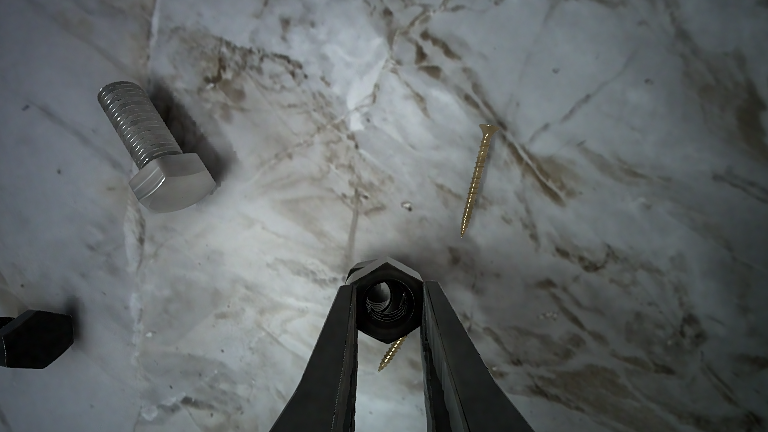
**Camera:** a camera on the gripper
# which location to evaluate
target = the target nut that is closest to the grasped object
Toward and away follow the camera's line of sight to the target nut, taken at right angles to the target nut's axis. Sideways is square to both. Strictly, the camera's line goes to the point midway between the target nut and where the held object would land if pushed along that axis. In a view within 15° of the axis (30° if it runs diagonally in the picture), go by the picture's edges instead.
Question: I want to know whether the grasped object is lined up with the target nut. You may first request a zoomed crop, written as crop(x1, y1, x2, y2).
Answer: crop(320, 180, 490, 350)
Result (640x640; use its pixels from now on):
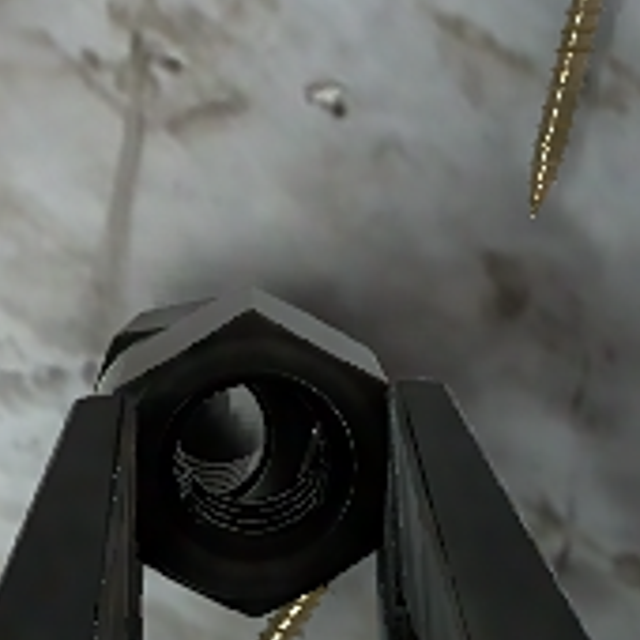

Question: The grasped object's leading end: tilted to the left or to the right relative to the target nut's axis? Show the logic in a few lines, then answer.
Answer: Leading end at [248, 421]
10 mm back along its center line: [252, 462]
If it were straight, that would be at [229, 461]
The difference has a component of 21.0 px to the right
At about 13.3 px/mm, that's 21.0 / 13.3 = 1.6 mm
Its tail end leans asin(1.6 / 10) = 9° that way, so its leading end points to the left
Answer: Left

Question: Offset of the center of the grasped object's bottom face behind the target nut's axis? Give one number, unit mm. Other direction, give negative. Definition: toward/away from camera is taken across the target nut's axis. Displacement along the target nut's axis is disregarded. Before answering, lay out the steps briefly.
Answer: Leading end at [248, 421], target nut at [193, 435]
Gap along the axis ≈ 9.8 mm
Pushed straight on, it lands at [264, 390]
Its miss has a component of 75.3 px toward the viewer
Scale that way ≈ 10.48 px/mm
Offset = 75.3 / 10.48 = 7.2 mm
Answer: -7.2

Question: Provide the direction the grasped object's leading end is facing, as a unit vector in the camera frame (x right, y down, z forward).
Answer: [-0.02, -0.08, 1.00]

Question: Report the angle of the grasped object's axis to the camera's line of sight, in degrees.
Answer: 17
